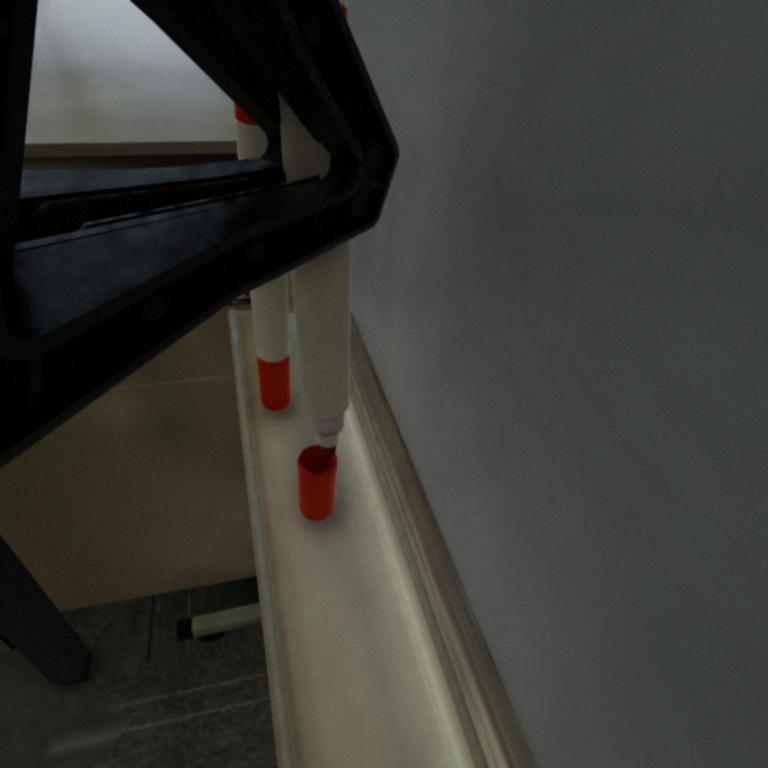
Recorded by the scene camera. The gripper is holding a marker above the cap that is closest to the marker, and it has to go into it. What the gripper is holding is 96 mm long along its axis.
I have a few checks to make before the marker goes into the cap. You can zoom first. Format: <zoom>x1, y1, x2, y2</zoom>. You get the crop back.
<zoom>210, 360, 360, 510</zoom>
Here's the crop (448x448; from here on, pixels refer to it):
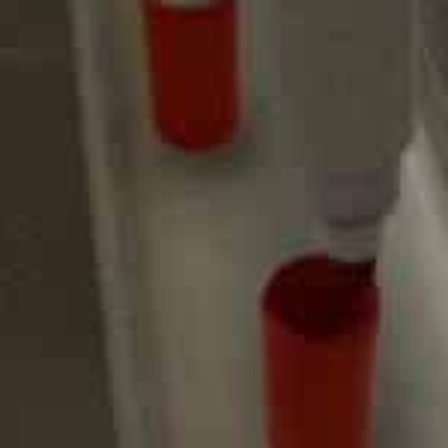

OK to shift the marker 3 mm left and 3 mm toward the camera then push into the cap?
No. That move goes the wrong way. Move the marker 3 mm left and 3 mm away from the camera. Then push it straight in.

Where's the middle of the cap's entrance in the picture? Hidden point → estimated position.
(320, 297)

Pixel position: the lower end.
(354, 296)

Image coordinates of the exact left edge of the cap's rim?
(270, 298)

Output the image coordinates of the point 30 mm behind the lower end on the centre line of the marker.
(343, 33)

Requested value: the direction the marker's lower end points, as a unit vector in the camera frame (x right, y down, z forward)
[-0.04, 0.74, 0.67]

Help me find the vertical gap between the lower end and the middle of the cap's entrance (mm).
4 mm

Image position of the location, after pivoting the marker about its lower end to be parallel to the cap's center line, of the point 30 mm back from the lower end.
(352, 34)

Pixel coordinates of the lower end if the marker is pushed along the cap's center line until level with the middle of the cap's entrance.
(354, 323)
